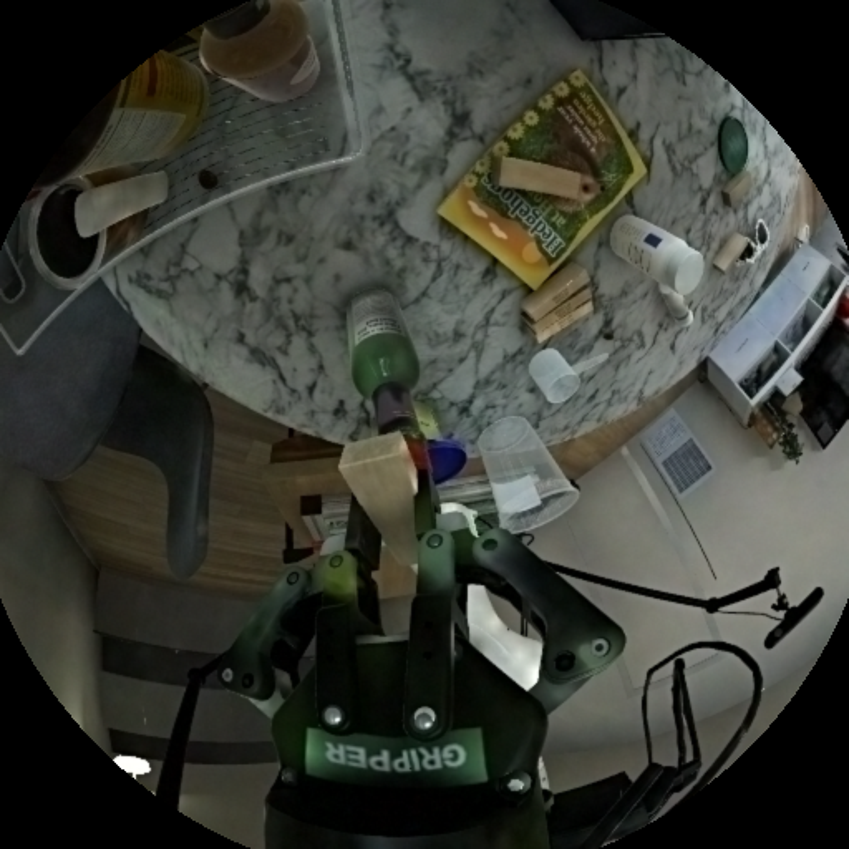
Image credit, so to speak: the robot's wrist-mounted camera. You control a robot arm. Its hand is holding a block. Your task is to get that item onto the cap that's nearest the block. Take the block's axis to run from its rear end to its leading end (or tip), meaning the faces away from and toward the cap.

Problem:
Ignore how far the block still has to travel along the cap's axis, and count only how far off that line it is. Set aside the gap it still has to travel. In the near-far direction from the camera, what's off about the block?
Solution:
It's too near the camera.
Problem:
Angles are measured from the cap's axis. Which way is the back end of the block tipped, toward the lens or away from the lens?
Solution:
Toward the lens
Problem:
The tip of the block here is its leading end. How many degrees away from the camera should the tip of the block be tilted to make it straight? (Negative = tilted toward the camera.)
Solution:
-17°
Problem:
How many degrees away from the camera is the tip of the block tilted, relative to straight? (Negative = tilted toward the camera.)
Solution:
17°
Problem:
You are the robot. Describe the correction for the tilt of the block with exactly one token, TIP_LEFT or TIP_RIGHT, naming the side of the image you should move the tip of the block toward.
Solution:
TIP_LEFT
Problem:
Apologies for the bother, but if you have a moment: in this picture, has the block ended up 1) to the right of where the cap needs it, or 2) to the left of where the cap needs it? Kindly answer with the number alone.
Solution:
2
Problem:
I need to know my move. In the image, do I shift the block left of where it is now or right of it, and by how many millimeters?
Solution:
Right of it, 7.3 mm
